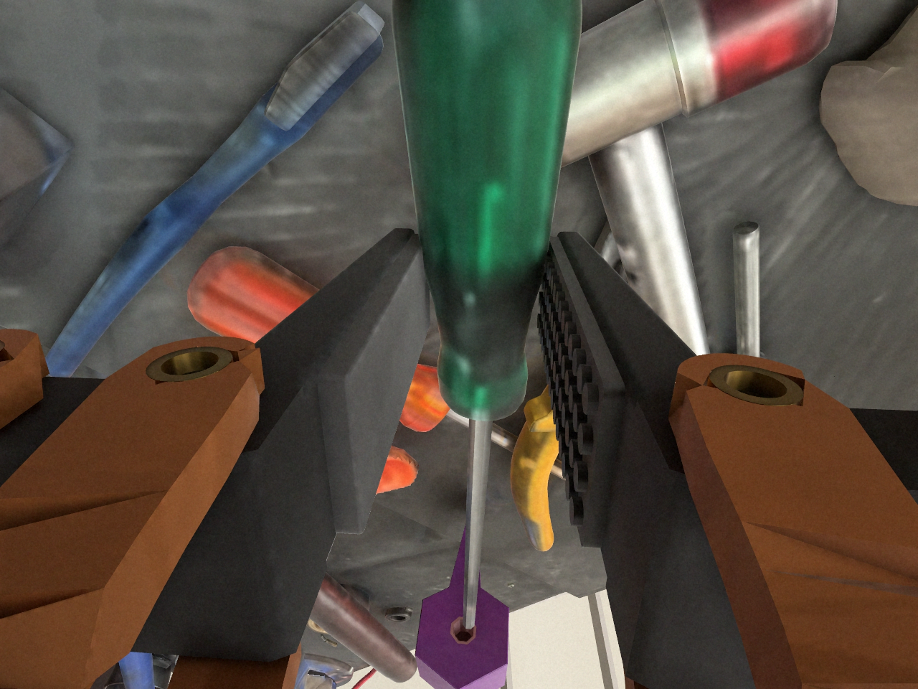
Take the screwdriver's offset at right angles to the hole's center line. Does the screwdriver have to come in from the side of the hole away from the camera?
No
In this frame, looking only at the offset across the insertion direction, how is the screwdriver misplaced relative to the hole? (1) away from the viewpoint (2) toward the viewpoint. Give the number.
2
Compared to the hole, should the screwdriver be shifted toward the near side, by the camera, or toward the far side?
Toward the far side, 4.8 mm.
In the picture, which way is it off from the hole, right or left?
right
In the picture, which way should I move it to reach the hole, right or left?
left
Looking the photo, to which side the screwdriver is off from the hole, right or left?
Right
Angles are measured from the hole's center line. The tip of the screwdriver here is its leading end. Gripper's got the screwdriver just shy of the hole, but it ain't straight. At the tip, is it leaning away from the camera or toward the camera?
Toward
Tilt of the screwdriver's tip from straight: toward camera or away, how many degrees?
Toward, 3°
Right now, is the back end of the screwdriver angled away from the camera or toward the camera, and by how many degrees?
Away from the camera, 3 degrees
